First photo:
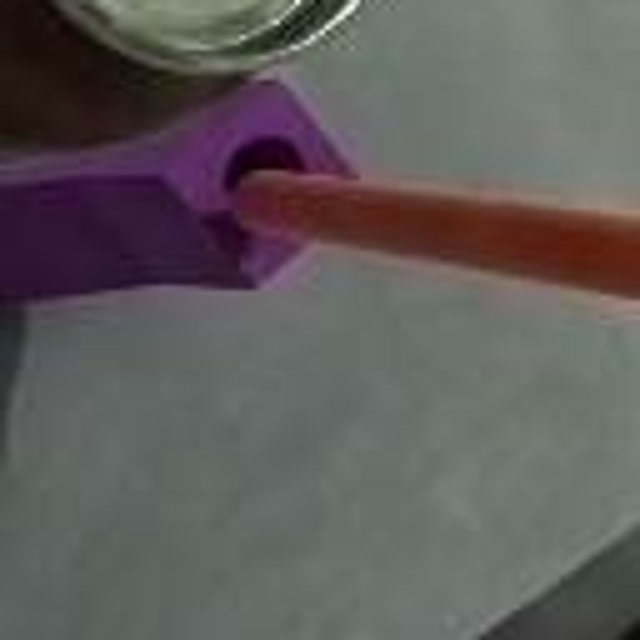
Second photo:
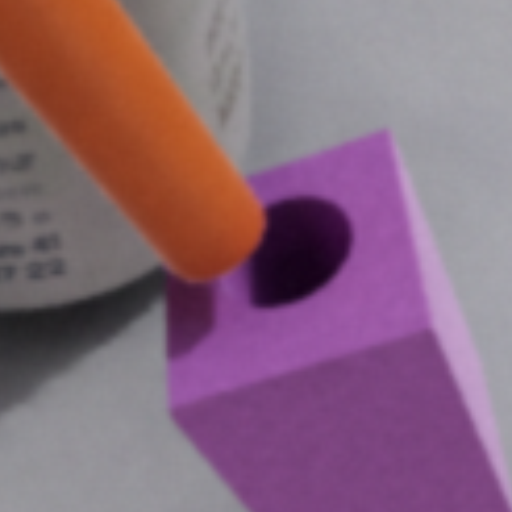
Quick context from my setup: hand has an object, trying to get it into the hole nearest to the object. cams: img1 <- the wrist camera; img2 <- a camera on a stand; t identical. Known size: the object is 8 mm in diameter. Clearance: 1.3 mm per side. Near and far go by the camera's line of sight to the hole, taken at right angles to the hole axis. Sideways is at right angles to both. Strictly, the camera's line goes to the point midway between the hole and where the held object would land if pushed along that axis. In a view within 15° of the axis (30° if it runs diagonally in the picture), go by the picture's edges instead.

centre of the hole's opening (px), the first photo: [265, 176]
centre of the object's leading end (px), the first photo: [260, 200]
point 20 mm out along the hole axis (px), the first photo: [334, 174]
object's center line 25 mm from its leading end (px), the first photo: [330, 210]
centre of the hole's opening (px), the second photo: [284, 250]
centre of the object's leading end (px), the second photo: [217, 238]
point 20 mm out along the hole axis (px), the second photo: [164, 35]
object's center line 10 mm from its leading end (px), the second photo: [140, 140]
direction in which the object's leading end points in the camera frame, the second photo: [0.41, 0.53, 0.75]
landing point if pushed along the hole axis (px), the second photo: [239, 274]
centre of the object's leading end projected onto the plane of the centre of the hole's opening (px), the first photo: [247, 200]

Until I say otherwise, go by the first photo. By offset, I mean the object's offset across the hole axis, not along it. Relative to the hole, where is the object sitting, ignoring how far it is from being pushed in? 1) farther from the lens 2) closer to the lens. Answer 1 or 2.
2

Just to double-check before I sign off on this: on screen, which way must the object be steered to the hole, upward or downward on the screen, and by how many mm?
Upward, 3 mm

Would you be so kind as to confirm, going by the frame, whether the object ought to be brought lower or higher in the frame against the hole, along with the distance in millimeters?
Higher, 3 mm

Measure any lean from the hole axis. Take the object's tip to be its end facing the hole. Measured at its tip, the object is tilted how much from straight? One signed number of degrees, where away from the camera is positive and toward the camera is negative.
+5°

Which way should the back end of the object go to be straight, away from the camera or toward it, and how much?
Away from the camera, 5 degrees.

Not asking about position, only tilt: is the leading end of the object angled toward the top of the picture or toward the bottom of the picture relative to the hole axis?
up

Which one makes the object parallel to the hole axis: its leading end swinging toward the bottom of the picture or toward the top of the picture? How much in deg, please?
down, 3 degrees
